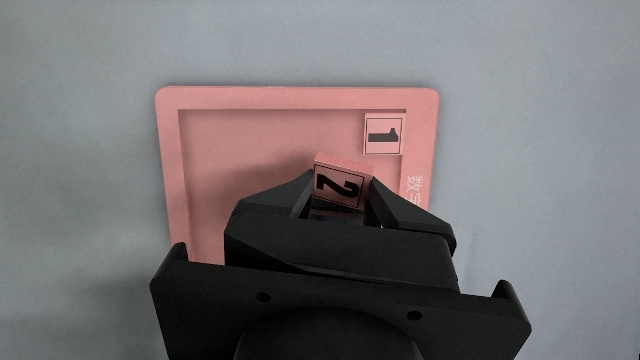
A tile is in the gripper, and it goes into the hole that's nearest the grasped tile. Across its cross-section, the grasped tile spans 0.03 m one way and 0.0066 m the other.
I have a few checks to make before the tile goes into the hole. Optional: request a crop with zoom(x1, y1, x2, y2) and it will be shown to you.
zoom(270, 130, 400, 260)
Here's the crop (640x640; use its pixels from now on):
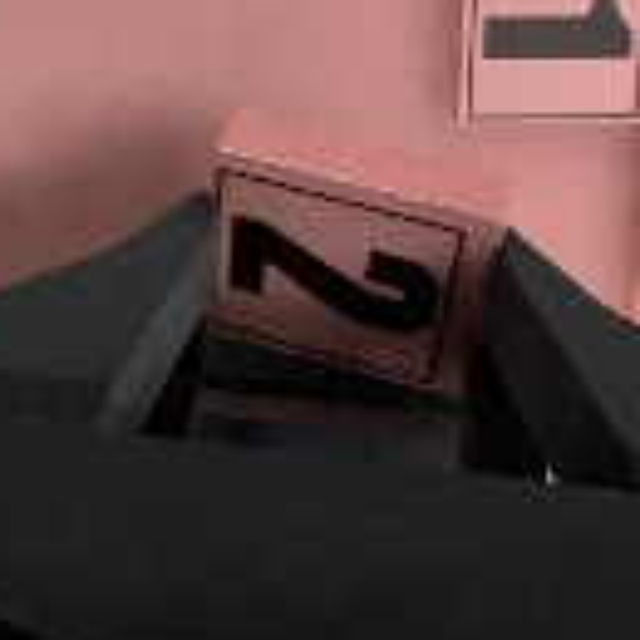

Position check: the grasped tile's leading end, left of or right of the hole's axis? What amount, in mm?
Right, 0.4 mm

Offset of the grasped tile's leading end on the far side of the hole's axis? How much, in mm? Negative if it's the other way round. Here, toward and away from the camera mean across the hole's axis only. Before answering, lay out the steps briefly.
Leading end at x=337, y=343, hole at x=330, y=363
Gap along the axis ≈ 6.8 mm
Pushed straight in, it lands at x=331, y=378
Its miss has a component of 14.6 px toward the camera
Scale that way ≈ 6.89 px/mm
Offset = 14.6 / 6.89 = 2.1 mm
Answer: -2.1

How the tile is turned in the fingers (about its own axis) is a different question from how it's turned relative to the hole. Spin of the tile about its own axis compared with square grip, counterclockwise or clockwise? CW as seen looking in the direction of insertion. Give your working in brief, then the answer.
Across its leading end, its midline runs from x=211, y=308 to x=466, y=378
Square in the fingers, that would run from x=205, y=327 to x=469, y=358
So it's rolled about 11° clockwise
Answer: Clockwise

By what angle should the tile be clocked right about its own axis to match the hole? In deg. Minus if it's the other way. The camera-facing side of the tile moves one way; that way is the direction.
11
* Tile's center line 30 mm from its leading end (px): x=365, y=160
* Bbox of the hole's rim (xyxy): [176, 308, 478, 420]
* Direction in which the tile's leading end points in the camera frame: [-0.06, 0.65, 0.76]
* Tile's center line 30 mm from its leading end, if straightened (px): x=369, y=162
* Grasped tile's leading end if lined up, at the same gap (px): x=336, y=327
